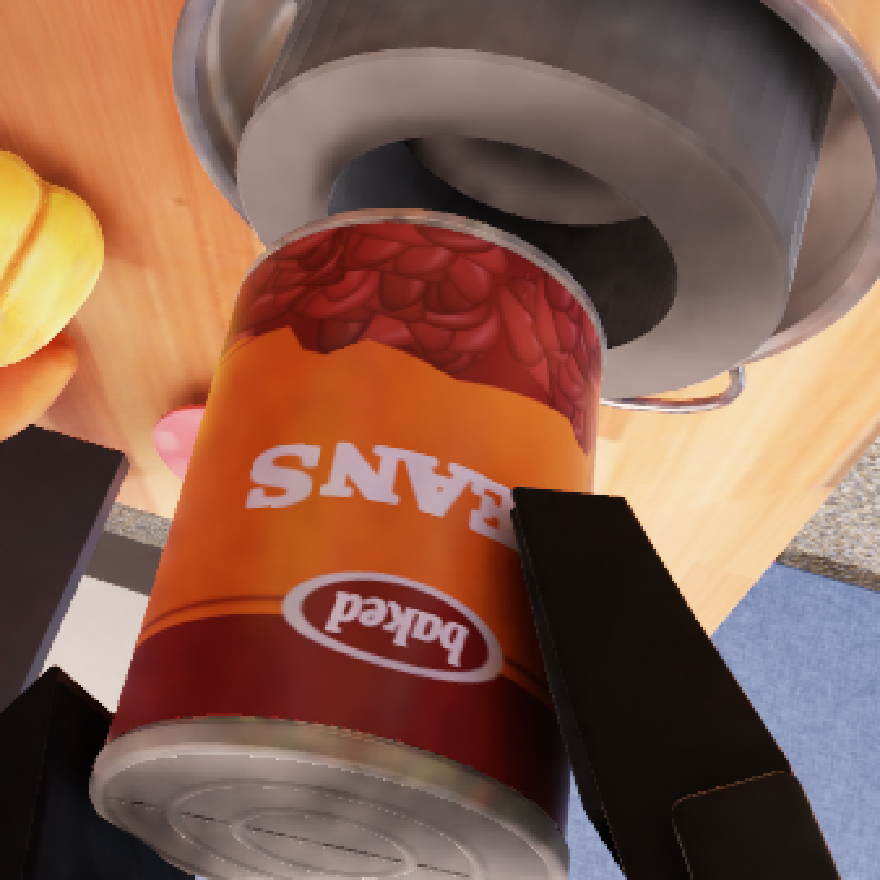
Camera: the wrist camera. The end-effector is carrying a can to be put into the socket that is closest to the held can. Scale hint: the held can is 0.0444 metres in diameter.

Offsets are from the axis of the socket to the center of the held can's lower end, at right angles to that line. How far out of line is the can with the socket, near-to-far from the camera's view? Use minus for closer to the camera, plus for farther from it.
-3 mm

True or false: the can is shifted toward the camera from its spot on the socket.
True

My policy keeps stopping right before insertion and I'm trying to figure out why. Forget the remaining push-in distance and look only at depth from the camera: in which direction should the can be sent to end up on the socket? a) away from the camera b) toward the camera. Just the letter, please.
a

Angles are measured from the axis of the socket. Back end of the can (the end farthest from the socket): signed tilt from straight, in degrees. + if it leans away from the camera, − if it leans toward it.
-12°

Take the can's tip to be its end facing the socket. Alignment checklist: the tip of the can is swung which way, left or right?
left

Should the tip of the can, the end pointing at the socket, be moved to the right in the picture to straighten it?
Yes

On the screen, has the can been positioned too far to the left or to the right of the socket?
It has been positioned too far to the left.
